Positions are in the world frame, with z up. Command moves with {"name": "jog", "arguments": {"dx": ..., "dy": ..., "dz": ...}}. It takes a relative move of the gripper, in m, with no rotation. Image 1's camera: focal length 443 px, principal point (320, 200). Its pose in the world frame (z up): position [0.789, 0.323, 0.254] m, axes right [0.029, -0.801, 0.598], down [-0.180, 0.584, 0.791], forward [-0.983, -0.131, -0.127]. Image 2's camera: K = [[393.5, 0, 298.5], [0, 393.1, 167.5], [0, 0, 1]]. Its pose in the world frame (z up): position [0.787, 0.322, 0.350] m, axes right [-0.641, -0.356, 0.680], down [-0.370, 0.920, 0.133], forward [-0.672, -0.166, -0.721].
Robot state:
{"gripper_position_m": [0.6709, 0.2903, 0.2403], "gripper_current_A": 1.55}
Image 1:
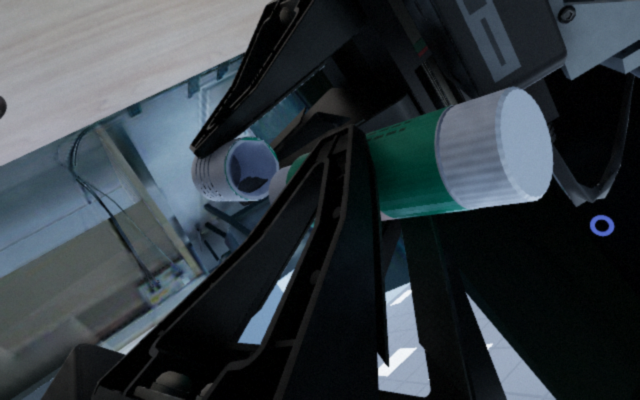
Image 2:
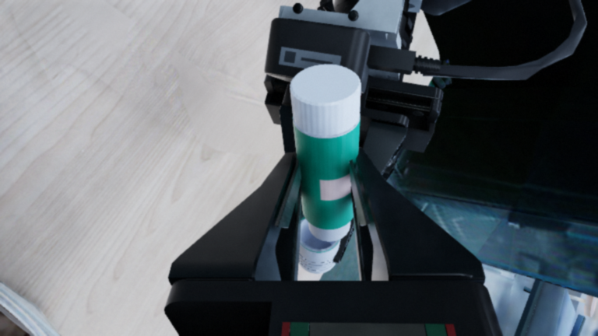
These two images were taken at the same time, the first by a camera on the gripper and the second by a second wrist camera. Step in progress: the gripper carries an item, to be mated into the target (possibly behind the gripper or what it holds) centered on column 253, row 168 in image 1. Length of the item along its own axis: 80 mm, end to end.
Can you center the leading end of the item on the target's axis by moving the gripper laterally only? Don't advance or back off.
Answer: {"name": "jog", "arguments": {"dx": 0.0014, "dy": -0.0067, "dz": -0.0082}}
